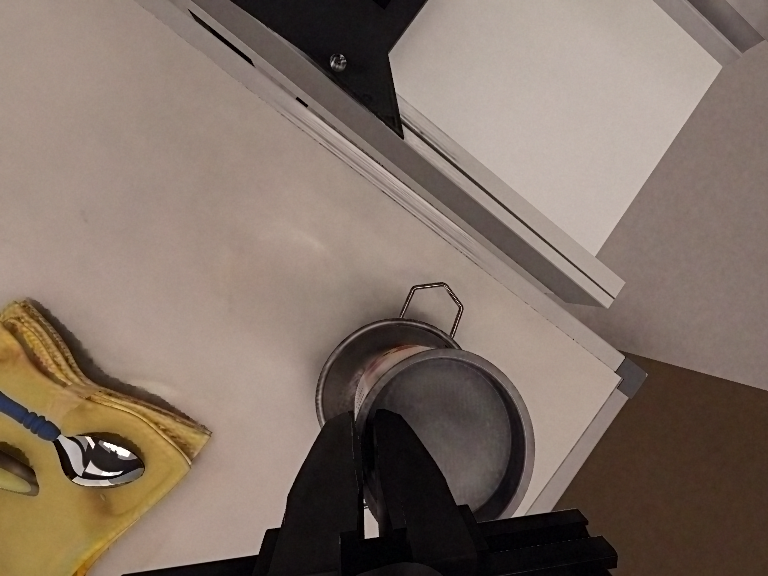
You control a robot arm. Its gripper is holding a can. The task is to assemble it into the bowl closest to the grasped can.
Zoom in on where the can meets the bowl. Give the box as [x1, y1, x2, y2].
[240, 266, 550, 576]
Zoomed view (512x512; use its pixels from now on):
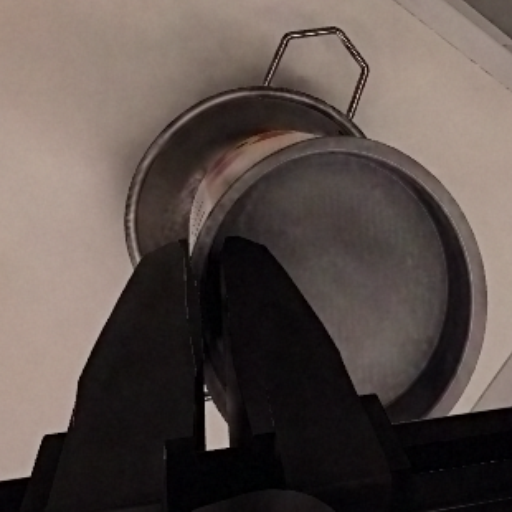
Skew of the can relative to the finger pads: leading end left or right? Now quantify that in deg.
0 deg
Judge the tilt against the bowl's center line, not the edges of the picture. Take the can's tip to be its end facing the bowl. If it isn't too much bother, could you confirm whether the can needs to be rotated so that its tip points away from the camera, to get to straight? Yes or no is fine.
No
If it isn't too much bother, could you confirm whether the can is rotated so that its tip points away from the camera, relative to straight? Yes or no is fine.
Yes
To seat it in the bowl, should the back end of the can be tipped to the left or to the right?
left
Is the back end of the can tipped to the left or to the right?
right
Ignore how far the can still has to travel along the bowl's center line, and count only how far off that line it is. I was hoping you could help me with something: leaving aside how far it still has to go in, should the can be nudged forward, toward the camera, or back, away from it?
back
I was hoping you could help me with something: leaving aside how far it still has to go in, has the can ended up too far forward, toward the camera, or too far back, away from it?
forward
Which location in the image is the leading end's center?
(283, 226)
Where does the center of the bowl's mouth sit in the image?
(260, 219)
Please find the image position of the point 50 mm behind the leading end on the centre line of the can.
(332, 284)
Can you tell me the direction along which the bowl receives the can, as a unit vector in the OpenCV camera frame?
[-0.08, -0.03, 1.00]
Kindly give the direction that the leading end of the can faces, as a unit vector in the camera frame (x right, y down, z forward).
[-0.12, 0.16, 0.98]
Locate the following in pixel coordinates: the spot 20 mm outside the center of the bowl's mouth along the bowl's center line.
(268, 247)
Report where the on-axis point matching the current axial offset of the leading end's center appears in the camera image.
(265, 237)
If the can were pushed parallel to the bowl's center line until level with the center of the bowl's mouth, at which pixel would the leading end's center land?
(277, 209)
